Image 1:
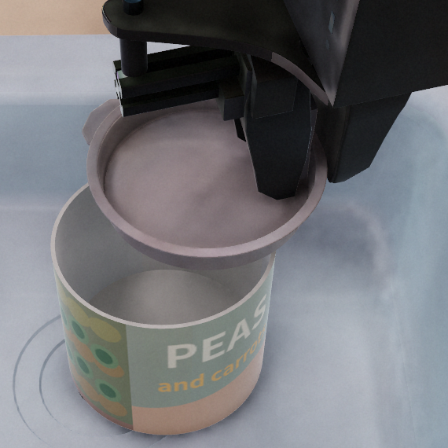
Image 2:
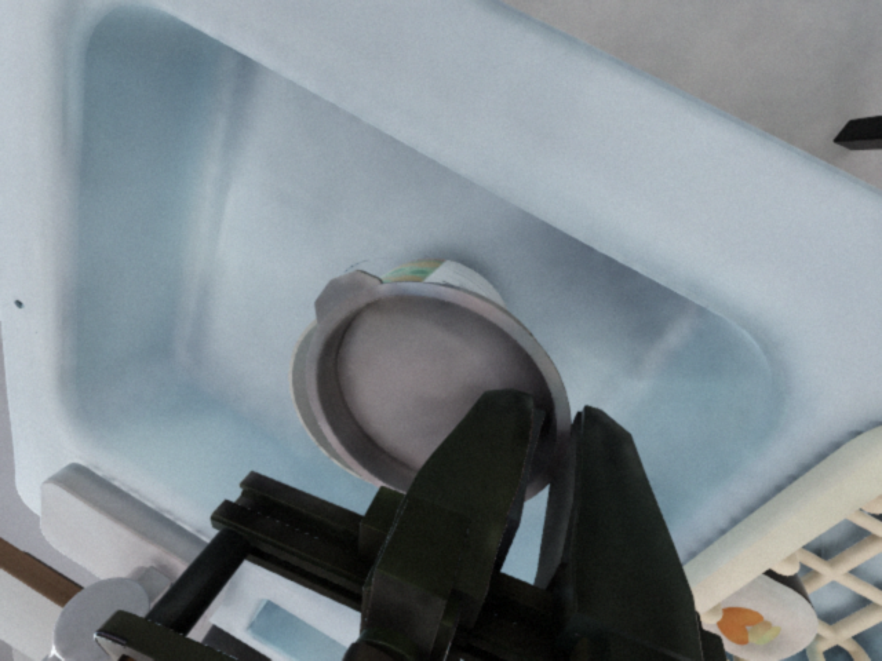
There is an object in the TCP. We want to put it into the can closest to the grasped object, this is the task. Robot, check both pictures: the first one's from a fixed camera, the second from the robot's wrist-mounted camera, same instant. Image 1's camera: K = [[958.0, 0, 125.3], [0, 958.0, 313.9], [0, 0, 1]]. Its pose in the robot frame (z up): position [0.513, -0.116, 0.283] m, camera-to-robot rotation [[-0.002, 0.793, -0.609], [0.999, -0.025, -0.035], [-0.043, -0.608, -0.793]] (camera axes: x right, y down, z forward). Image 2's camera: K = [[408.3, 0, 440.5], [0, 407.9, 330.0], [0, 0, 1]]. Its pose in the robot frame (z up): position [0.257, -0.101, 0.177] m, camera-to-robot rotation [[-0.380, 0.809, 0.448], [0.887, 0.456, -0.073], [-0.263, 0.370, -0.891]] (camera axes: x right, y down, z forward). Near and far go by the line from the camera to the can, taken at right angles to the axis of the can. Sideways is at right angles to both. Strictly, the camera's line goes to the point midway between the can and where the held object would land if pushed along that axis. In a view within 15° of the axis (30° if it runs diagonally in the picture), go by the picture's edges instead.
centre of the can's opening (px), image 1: (163, 238)
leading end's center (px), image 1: (205, 186)
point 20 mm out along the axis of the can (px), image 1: (162, 187)
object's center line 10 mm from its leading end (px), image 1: (205, 162)
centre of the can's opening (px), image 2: (384, 404)
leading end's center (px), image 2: (440, 389)
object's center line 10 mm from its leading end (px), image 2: (428, 412)
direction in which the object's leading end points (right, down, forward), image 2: [0.29, -0.42, 0.86]
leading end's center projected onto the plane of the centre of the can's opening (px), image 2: (443, 383)
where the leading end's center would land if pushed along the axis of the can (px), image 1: (204, 195)
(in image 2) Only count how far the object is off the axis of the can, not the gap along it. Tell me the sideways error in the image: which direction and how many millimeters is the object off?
Right, 10.7 mm
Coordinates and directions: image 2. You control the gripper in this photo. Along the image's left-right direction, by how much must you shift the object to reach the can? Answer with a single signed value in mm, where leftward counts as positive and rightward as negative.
+10.7 mm
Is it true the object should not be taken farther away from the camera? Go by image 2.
No
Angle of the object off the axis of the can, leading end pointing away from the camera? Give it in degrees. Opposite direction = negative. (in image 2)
-4
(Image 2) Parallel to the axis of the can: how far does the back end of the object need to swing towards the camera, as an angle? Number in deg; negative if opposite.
4
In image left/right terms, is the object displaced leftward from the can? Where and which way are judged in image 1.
No
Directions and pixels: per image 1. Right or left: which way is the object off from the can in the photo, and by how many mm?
Right, 11.7 mm
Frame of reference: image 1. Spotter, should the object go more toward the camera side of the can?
Yes
